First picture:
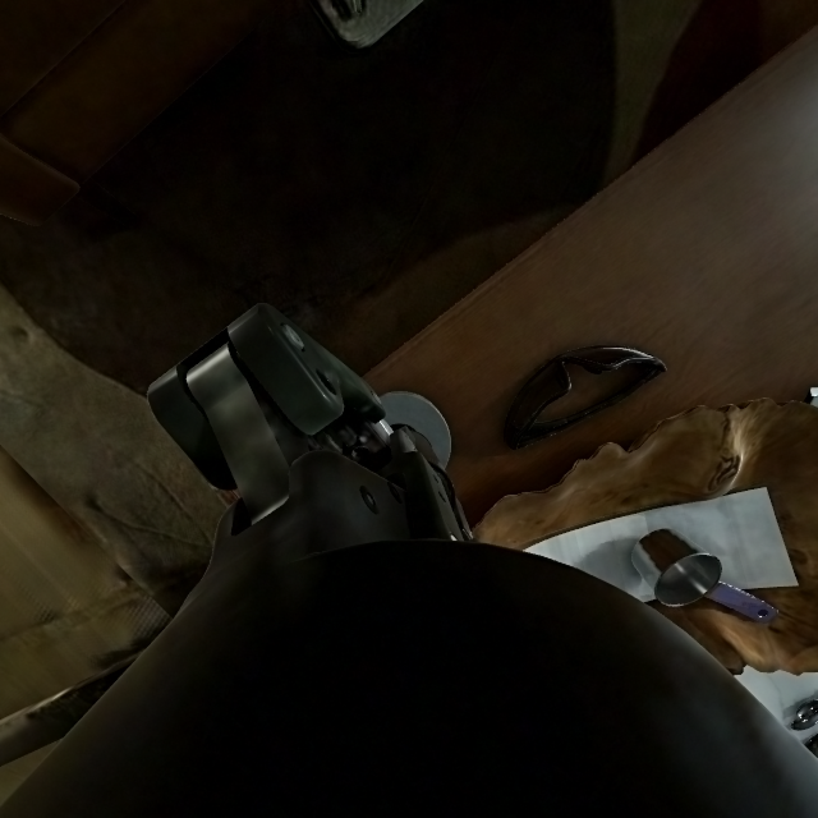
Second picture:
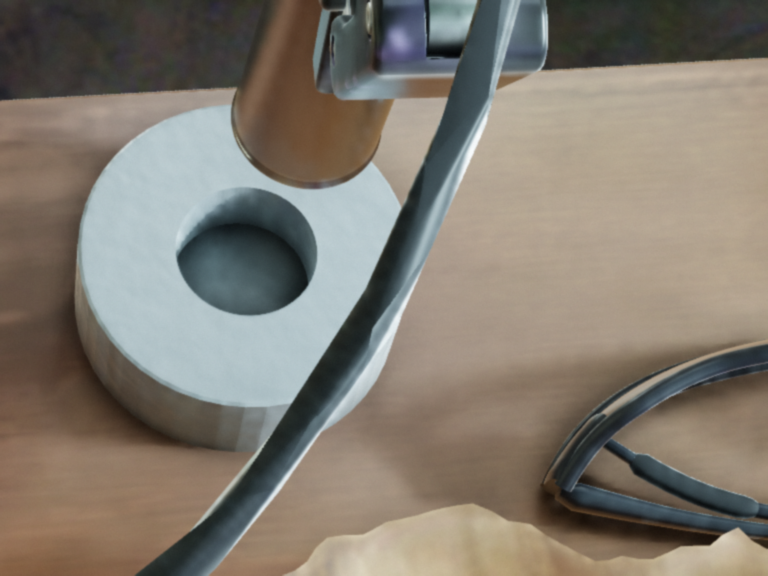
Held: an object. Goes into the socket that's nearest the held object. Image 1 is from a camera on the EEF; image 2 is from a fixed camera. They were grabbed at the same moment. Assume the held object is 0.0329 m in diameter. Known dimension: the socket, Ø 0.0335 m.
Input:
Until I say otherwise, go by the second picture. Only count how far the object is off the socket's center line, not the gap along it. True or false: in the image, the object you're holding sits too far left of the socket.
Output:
False

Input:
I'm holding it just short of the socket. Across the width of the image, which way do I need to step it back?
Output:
To the left.

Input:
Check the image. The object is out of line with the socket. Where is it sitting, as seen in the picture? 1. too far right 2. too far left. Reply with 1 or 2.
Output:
1

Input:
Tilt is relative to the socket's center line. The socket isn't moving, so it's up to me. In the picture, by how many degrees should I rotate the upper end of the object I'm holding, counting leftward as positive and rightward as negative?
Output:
3°

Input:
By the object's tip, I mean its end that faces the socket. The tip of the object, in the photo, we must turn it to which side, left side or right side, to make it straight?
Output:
right

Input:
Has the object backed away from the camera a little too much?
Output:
Yes
